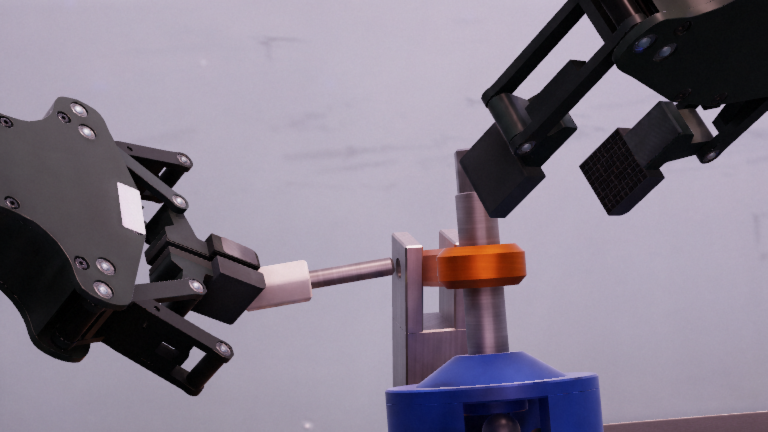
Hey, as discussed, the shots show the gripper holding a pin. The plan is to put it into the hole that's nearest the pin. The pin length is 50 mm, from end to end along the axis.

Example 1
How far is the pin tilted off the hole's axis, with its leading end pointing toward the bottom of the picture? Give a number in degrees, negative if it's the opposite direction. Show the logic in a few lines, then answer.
Leading end at [393, 265]
30 mm back along its center line: [303, 281]
If it were straight, that would be at [303, 271]
The difference has a component of 9.3 px toward the bottom of the picture
At about 3.09 px/mm, that's 9.3 / 3.09 = 3.0 mm
Its rear end leans asin(3.0 / 30) = 6° that way, so its leading end points toward the top of the picture
Final answer: -6
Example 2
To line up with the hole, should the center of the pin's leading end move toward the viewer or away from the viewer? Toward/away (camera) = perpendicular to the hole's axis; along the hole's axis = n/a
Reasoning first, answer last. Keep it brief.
Leading end at [393, 265], hole at [398, 268]
Gap along the axis ≈ 2.8 mm
Pushed straight in, it lands at [401, 265]
Its miss has a component of 3.1 px toward the viewer
Scale that way ≈ 0.67 px/mm
Offset = 3.1 / 0.67 = 4.6 mm
Final answer: Away
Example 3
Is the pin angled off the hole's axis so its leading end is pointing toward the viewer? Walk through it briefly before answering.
If it were straight, the pin would be seen about 78° from end-on
It's seen about 83° from end-on
Its rear end leans 83 - 78 = 5° away from the viewer, so its leading end points toward the viewer
Final answer: Yes
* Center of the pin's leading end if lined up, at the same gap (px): [390, 269]
